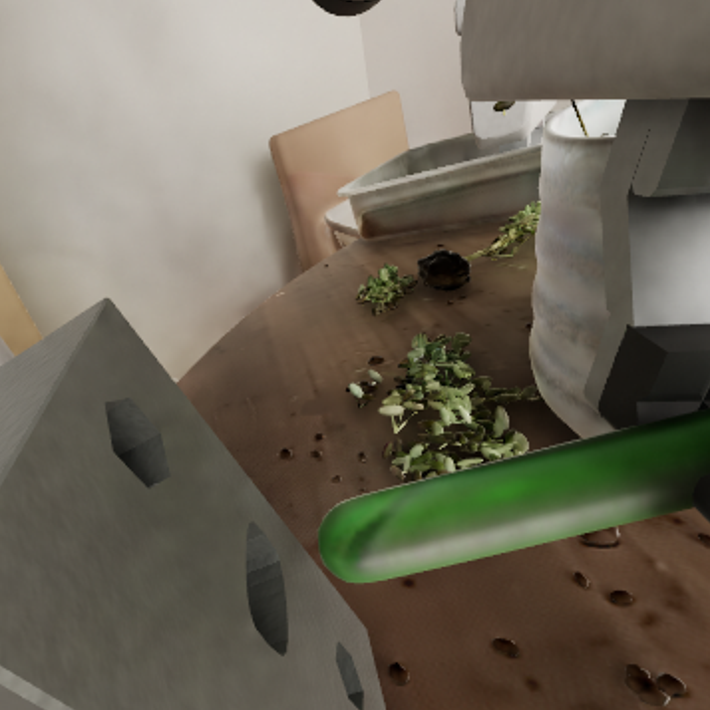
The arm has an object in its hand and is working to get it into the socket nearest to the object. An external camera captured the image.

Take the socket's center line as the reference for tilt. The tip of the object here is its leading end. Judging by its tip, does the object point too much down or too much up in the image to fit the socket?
up

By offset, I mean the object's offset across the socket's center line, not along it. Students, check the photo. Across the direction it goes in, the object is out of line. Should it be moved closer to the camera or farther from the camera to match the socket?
Closer

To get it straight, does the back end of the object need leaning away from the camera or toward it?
Toward the camera

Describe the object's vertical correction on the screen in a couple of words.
Move it down
